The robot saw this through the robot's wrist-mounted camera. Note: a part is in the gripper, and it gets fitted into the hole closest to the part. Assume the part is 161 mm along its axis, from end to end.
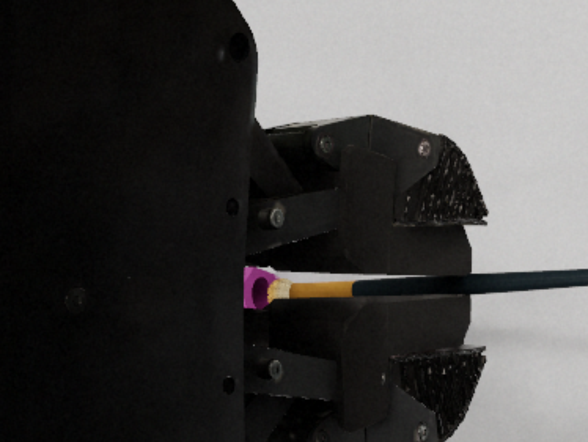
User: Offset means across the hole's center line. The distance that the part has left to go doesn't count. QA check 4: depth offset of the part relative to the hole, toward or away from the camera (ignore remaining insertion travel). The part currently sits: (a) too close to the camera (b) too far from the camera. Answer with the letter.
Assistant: a
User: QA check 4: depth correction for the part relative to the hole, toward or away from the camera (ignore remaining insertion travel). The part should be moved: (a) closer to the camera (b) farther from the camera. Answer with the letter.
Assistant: b
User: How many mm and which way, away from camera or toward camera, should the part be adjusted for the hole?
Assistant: 3.6 mm away from the camera.
